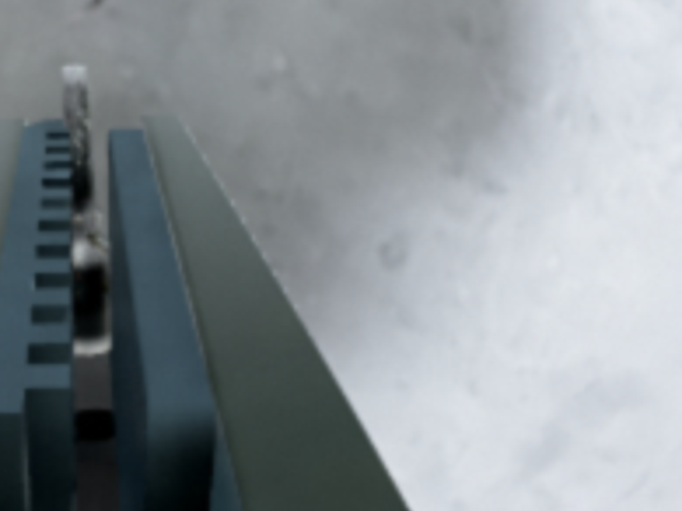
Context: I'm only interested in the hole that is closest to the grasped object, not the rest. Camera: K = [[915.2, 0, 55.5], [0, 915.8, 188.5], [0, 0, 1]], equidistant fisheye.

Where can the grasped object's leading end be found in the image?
(87, 348)
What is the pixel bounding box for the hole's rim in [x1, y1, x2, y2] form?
[59, 408, 127, 442]
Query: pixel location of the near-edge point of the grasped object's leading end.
(88, 362)
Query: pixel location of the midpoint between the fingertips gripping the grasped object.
(85, 244)
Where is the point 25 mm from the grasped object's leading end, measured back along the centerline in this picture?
(75, 86)
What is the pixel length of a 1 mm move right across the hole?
10.4
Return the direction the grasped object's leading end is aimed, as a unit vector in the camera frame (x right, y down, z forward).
[0.05, 0.95, 0.30]
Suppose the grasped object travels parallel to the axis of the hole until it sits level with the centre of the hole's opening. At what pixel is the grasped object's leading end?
(91, 415)
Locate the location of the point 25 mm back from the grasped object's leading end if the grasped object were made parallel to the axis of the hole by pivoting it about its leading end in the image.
(73, 84)
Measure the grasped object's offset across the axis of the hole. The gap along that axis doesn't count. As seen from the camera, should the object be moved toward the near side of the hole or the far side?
near
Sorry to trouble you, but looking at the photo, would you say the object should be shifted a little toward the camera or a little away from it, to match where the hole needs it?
toward
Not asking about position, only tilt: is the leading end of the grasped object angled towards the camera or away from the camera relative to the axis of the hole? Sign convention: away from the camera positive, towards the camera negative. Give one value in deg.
+3
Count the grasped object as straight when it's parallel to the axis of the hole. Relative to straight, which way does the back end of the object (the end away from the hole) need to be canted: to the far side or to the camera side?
Far side
